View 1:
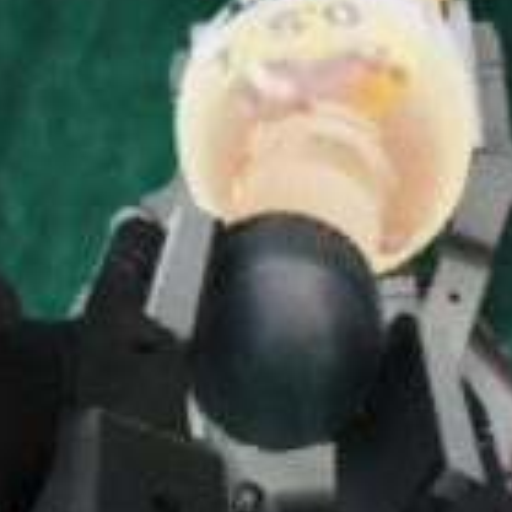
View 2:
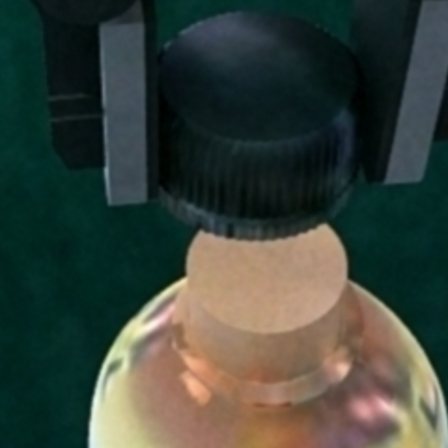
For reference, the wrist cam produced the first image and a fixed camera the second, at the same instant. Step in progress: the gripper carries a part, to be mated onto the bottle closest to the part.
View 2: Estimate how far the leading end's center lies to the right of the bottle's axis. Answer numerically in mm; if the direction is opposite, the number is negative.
-2
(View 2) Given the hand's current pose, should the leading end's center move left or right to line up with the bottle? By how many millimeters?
Right, 2 mm
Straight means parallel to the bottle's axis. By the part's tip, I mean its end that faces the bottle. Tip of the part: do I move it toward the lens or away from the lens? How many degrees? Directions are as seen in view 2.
Away from the lens, 8°
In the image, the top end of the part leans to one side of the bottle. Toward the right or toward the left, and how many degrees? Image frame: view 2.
Toward the right, 3°
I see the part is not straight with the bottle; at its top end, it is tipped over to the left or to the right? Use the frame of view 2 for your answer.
It is tipped to the right.
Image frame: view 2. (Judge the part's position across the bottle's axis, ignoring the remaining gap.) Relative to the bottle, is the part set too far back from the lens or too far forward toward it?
Too far forward toward the lens, 1 mm.
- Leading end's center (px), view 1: (279, 307)
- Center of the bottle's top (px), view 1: (307, 232)
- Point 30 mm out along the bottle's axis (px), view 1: (293, 316)
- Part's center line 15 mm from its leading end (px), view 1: (283, 351)
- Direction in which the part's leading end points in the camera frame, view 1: [-0.01, -0.12, 0.99]
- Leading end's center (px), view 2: (251, 164)
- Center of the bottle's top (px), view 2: (266, 265)
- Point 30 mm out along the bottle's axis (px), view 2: (265, 145)
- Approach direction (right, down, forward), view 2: [0.12, 0.58, 0.80]
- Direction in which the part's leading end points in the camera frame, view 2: [0.06, 0.69, 0.72]
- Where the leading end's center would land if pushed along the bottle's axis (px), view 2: (253, 273)
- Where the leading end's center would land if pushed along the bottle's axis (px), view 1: (294, 231)
